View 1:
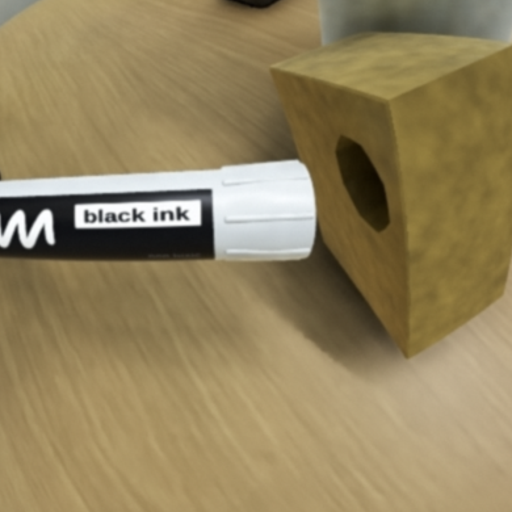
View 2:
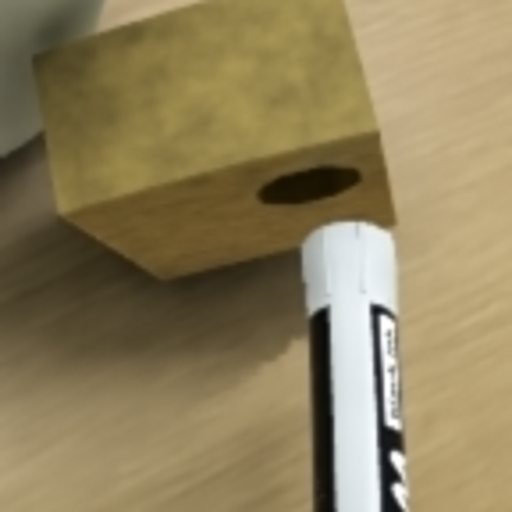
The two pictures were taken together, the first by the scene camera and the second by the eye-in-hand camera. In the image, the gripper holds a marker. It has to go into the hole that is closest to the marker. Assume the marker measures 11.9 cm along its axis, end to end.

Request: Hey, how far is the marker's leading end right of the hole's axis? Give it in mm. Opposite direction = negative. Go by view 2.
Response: +5.2
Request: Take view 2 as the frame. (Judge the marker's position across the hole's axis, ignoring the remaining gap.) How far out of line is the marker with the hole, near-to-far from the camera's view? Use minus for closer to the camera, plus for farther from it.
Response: -4.3 mm
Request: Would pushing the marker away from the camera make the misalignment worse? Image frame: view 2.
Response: No
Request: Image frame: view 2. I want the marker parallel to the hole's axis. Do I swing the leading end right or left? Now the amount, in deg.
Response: 8° left
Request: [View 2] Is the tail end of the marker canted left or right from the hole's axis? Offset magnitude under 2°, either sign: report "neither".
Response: left
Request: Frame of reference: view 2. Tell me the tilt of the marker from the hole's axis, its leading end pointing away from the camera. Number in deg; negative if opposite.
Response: +19
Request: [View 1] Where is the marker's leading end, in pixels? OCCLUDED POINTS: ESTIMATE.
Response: [303, 210]
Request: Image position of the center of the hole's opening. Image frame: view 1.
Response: [361, 184]
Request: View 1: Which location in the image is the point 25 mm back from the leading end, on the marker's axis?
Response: [176, 216]
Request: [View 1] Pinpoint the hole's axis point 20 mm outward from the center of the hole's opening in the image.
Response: [281, 221]
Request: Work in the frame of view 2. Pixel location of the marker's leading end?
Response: [348, 246]
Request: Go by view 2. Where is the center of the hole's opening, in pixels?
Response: [309, 186]
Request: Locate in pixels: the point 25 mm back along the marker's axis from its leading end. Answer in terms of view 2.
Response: [354, 355]
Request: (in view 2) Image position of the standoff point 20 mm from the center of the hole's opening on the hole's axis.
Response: [329, 274]
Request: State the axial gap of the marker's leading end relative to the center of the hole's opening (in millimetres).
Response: 16.0
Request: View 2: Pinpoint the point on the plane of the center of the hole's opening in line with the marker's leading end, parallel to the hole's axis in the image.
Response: [331, 175]
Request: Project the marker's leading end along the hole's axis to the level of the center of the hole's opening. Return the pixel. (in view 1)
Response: [370, 178]
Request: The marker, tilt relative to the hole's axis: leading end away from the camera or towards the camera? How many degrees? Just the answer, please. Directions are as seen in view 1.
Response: 5° away
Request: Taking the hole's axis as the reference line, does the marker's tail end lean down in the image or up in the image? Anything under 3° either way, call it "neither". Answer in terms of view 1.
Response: up
